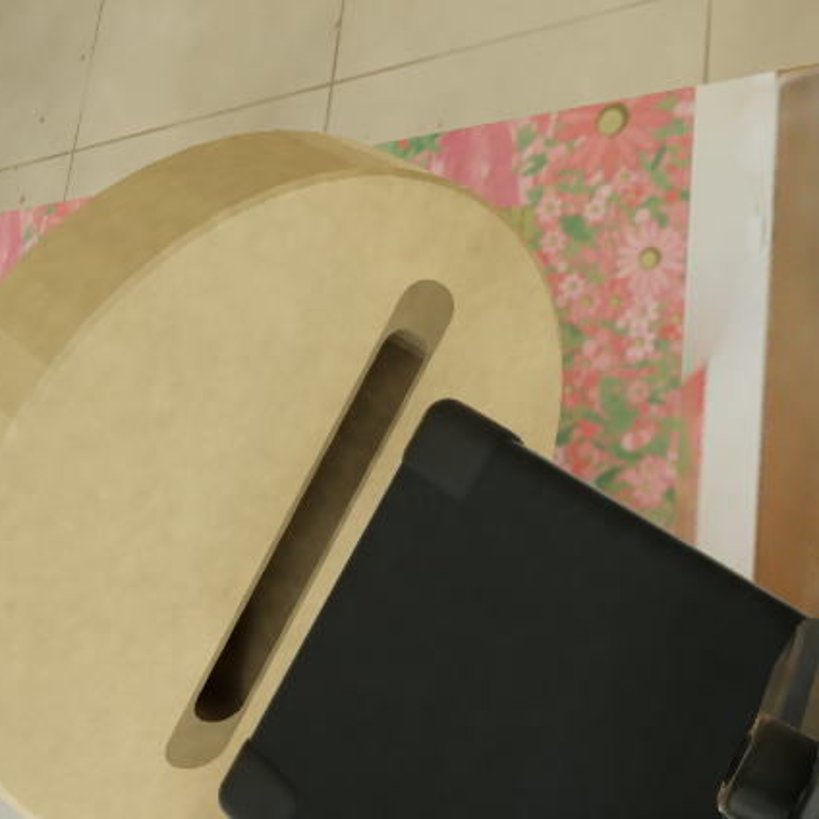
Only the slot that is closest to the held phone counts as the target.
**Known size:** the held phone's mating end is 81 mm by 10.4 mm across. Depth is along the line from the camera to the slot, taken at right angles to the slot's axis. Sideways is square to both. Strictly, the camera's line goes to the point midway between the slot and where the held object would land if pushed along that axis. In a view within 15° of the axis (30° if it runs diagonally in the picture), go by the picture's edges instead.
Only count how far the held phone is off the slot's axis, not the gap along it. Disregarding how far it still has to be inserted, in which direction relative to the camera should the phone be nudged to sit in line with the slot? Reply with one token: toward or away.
away
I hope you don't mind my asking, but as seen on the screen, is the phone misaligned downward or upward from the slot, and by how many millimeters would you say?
Downward, 8 mm
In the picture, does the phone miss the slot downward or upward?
It misses downward in the picture.
